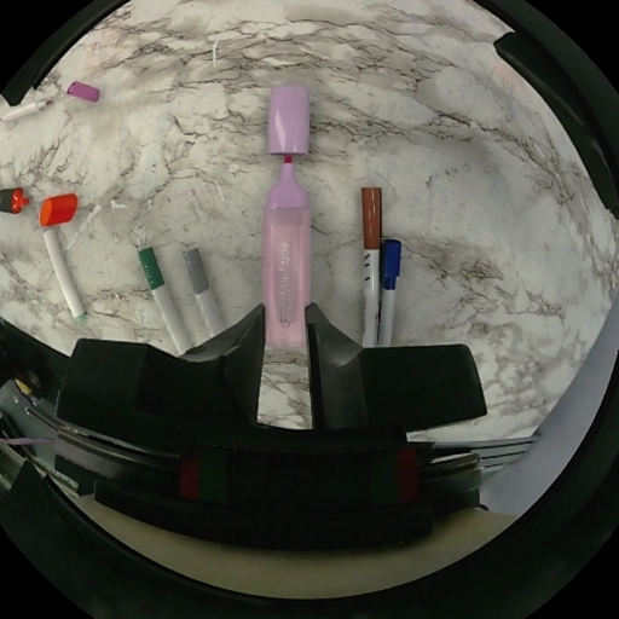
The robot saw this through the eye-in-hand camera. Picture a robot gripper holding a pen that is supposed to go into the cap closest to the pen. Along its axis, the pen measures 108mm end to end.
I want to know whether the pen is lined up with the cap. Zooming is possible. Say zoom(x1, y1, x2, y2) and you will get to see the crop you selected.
zoom(230, 120, 360, 250)
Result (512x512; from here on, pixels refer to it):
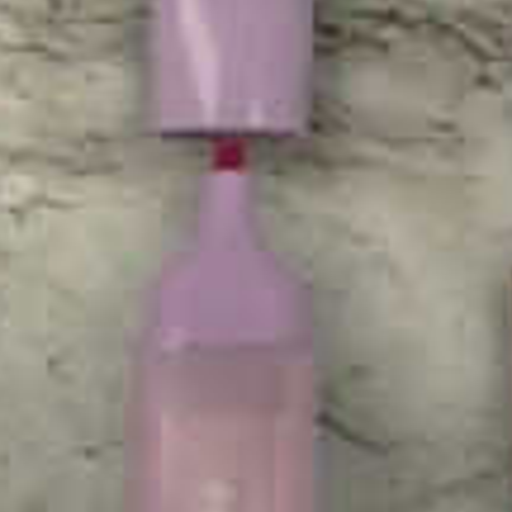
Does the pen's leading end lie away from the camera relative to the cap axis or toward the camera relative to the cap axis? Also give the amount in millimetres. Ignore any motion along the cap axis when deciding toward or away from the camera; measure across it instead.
Can't tell exactly from this view: somewhere between 28.0 mm toward and 2.0 mm toward. I'd look again from closer, or from another side.
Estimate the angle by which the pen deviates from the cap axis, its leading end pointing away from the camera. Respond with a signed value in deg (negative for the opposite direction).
13
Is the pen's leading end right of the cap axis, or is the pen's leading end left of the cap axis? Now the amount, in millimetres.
0.1 mm right
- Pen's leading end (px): (230, 140)
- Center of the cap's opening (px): (229, 134)
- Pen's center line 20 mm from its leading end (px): (226, 274)
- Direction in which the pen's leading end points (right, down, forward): [0.02, -0.97, -0.26]
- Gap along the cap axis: 2.5 mm
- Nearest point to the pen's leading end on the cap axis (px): (228, 150)
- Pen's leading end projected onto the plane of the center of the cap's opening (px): (230, 123)
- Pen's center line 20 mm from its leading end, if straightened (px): (227, 277)
